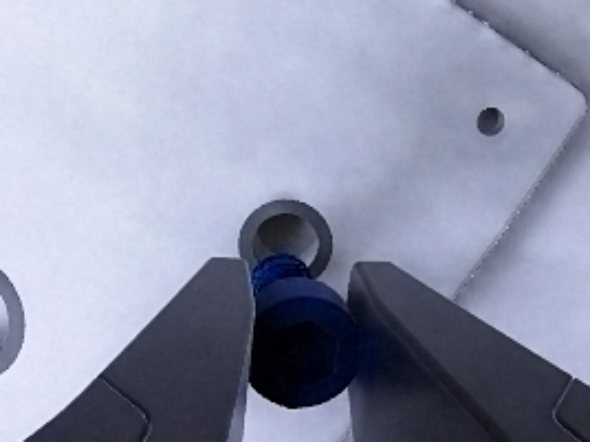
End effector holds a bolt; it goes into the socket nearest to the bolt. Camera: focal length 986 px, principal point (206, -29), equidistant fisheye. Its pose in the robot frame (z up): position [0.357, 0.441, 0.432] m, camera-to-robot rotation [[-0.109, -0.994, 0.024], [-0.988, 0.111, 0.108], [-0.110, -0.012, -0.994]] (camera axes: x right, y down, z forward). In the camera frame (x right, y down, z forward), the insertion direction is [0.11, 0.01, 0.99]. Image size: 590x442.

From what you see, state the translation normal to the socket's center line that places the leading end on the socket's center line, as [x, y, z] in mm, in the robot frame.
[3.6, -0.9, 0.0]

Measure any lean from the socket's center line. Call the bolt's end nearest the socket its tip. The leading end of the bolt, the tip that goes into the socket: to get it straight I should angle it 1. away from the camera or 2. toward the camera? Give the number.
2

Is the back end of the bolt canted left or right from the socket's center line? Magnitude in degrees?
right, 6 deg

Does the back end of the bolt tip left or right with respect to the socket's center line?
right

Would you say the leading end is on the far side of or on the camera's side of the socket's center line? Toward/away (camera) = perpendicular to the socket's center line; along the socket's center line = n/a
far side

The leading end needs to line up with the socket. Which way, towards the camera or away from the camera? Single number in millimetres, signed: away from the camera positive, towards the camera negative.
-3.7

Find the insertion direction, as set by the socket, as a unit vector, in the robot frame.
[0.00, 0.00, -1.00]
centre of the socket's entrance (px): (285, 245)
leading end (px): (280, 282)
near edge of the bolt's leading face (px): (283, 252)
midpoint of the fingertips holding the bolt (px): (284, 303)
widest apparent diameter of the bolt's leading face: 62 px
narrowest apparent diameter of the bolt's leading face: 58 px
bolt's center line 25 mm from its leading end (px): (299, 343)
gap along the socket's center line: 5.1 mm
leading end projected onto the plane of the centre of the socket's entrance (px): (281, 271)
